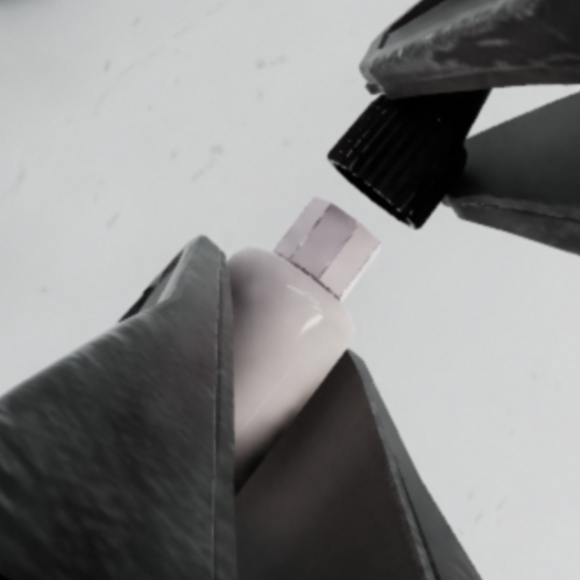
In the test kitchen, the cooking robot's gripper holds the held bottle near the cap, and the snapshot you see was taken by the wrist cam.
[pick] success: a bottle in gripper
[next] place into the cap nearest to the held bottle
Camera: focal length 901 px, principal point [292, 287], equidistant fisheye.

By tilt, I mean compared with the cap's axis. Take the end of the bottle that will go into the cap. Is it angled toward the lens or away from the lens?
Away from the lens
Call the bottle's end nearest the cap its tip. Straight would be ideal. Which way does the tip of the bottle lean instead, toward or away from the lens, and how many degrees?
Away from the lens, 7°
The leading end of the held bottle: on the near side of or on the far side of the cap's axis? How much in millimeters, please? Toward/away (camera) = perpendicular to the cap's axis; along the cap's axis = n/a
Hard to tell from this view: probably between 3.0 mm to the near side and 7.0 mm to the far side. I'd look again from closer, or from another side.
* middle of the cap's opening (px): [371, 194]
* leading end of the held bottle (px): [347, 223]
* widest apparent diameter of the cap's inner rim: 100 px
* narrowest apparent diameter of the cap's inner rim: 10 px
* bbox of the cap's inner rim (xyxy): [332, 162, 410, 225]
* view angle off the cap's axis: 84 degrees
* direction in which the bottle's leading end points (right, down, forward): [0.60, -0.80, 0.09]
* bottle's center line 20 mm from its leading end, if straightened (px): [256, 336]
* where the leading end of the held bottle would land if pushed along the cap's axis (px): [369, 195]
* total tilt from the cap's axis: 7 degrees
